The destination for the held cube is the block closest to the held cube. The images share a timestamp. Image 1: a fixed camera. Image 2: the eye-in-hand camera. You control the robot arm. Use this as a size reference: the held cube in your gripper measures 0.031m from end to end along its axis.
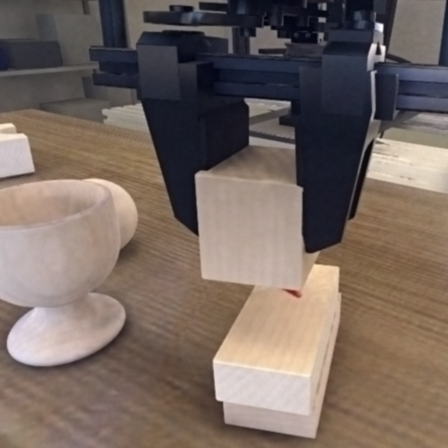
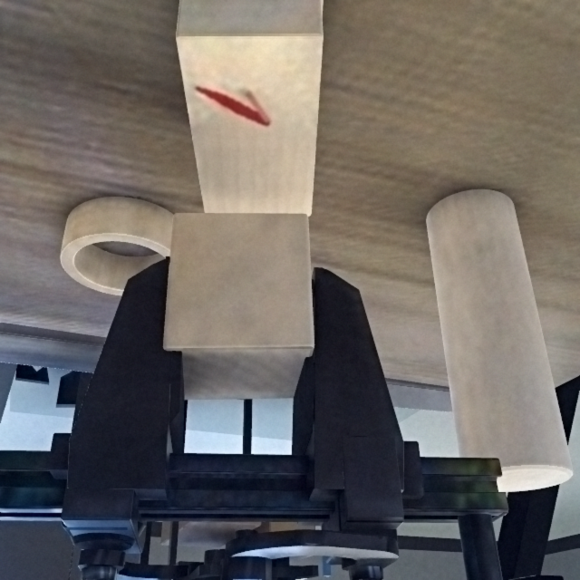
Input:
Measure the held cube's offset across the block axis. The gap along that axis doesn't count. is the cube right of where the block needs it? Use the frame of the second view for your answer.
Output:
no
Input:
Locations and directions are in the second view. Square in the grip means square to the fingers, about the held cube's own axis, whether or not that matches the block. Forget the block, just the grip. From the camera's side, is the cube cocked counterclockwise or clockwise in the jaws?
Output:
counterclockwise
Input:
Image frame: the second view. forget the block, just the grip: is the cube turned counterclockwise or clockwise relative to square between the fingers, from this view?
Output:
counterclockwise
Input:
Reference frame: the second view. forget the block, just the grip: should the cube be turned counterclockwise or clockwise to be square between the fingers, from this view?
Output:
clockwise
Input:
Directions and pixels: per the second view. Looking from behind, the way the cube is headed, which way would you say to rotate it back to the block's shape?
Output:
Counterclockwise.
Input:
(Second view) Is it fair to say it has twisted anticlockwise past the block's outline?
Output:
No
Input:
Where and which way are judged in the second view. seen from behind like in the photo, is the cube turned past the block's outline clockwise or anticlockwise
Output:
clockwise
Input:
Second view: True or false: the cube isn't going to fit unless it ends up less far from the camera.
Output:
True
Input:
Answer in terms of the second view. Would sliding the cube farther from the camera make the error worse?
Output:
Yes
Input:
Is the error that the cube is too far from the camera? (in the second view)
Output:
Yes
